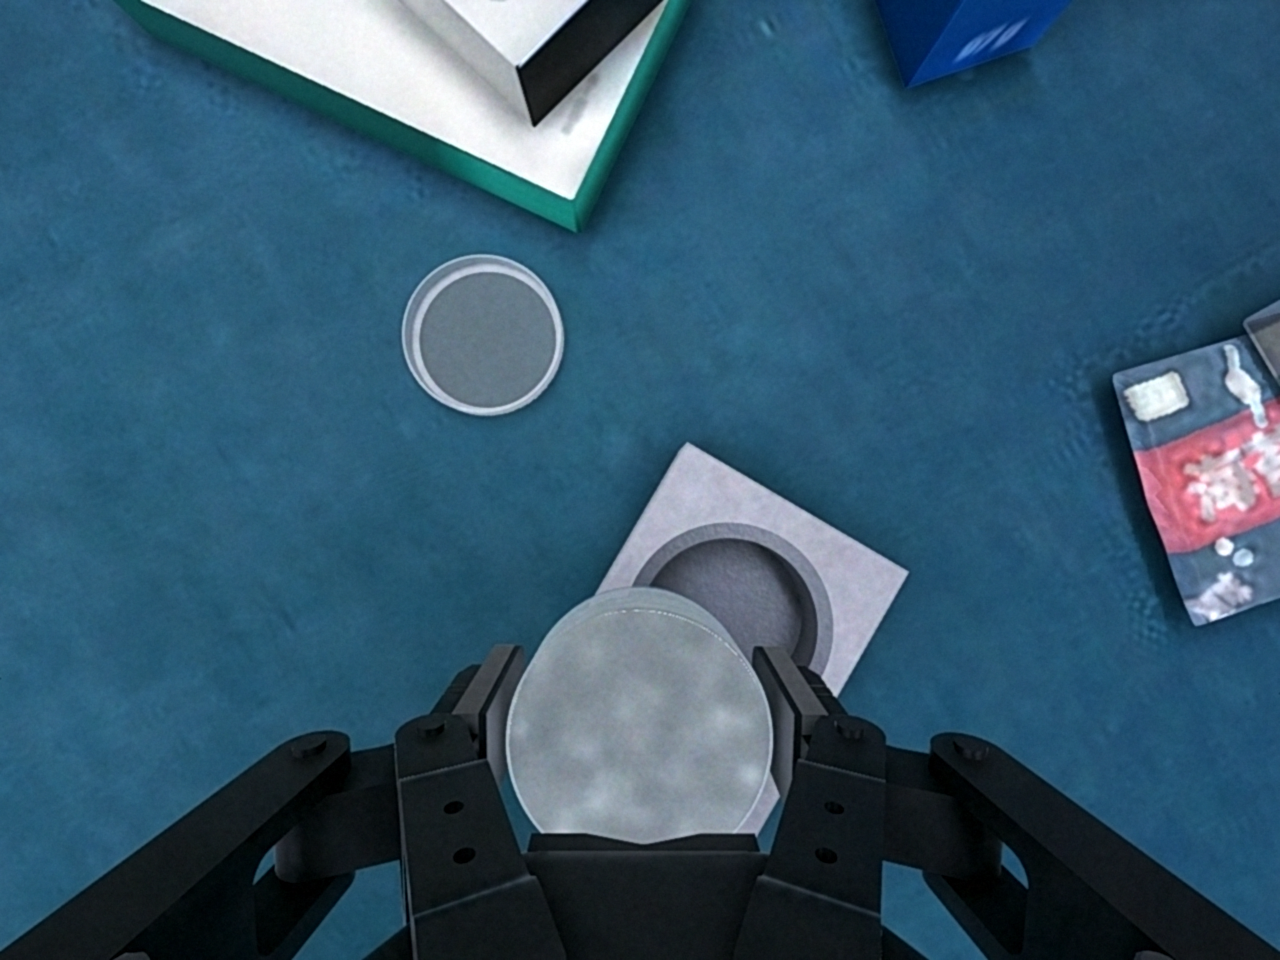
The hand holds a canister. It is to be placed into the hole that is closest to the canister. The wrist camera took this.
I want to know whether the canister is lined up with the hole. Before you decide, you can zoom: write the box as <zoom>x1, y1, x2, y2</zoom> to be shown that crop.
<zoom>420, 420, 940, 940</zoom>
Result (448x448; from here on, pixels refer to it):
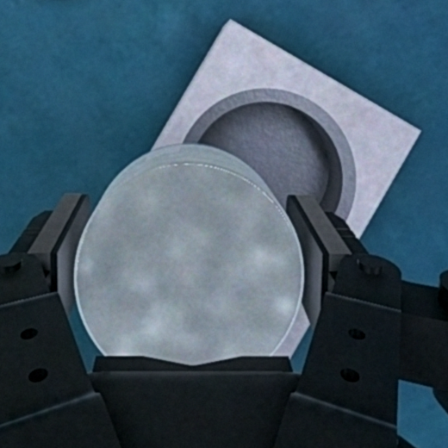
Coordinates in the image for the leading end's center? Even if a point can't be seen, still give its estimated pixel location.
(187, 233)
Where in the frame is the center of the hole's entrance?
(265, 178)
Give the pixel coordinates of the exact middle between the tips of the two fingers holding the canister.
(188, 228)
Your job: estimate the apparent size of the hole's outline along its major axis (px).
155
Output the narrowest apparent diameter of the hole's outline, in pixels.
153
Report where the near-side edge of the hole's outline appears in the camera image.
(244, 104)
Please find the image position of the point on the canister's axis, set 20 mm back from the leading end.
(188, 259)
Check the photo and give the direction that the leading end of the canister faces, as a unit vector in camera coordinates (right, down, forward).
[-0.02, 0.02, 1.00]
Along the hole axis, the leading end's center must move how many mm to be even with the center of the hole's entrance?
32.2 mm
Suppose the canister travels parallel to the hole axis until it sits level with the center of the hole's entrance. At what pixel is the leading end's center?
(188, 203)
